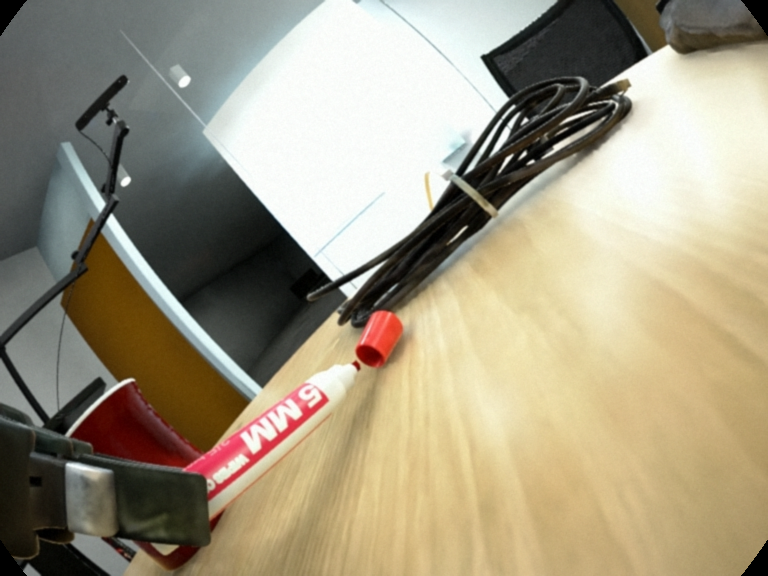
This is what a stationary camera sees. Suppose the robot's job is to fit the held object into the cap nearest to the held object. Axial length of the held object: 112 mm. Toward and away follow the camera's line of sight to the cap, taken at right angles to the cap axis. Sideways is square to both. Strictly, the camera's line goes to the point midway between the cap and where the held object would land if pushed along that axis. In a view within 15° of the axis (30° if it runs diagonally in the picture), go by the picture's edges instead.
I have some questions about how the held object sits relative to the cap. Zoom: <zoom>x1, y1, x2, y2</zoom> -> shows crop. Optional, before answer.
<zoom>310, 330, 410, 430</zoom>
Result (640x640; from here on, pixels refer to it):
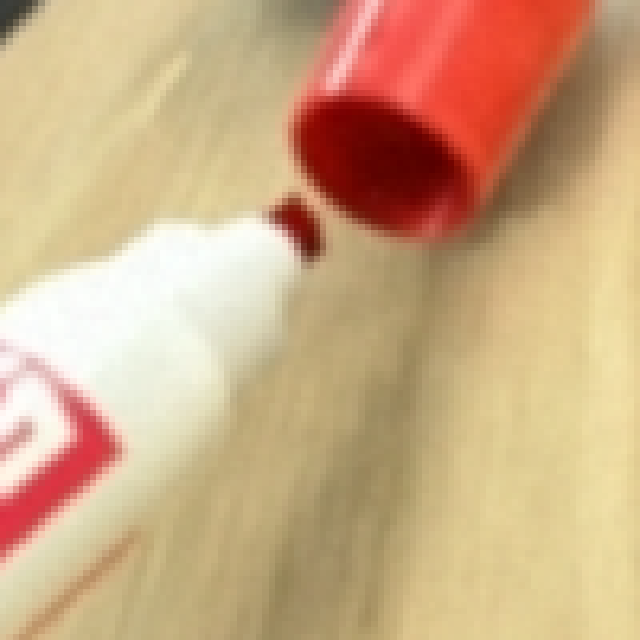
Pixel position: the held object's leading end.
(311, 209)
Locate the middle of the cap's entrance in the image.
(381, 169)
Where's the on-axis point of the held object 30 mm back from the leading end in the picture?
(36, 439)
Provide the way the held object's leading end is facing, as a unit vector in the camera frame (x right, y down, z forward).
[0.52, -0.32, 0.79]
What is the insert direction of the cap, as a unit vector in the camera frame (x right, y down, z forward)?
[0.35, -0.53, 0.77]
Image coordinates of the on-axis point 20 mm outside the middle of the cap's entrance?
(266, 373)
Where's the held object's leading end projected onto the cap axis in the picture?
(360, 207)
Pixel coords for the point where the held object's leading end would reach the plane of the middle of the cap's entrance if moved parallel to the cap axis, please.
(333, 171)
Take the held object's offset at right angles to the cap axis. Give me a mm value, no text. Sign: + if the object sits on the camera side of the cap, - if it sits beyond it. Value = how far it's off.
-3.1
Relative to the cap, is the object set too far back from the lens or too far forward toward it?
Too far back from the lens, 3.1 mm.
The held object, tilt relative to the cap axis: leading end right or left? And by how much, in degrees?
Right, 14°
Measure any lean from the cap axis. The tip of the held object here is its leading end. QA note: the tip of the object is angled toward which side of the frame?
Right
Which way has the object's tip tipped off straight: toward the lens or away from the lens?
Away from the lens, by 6°.
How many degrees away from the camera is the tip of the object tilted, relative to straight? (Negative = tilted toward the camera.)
6°
